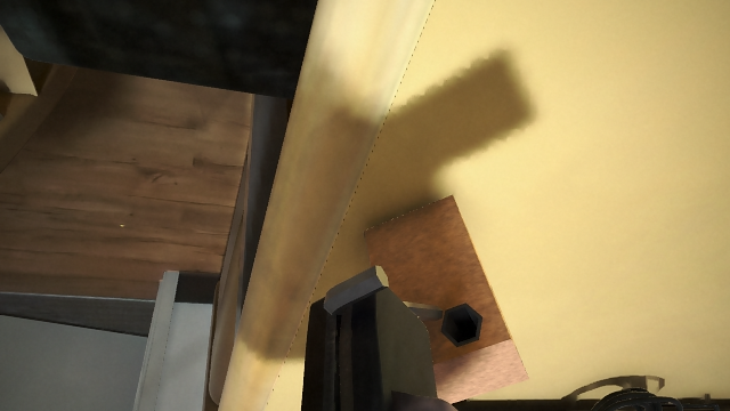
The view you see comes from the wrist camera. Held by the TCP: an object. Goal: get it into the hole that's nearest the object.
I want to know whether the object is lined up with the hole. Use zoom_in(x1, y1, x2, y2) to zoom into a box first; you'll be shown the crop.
zoom_in(400, 240, 540, 380)
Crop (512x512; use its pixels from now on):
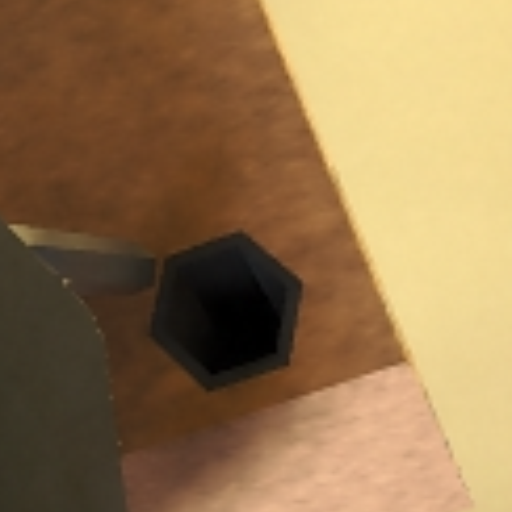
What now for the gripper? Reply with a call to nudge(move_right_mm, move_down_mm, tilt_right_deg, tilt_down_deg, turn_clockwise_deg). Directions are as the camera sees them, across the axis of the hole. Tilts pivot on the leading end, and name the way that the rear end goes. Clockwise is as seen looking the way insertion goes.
nudge(6.5, 4.0, 6, -22, 0)
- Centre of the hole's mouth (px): (225, 309)
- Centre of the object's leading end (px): (132, 268)
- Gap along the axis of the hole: 1.6 mm
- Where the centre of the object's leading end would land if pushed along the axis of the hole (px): (138, 277)
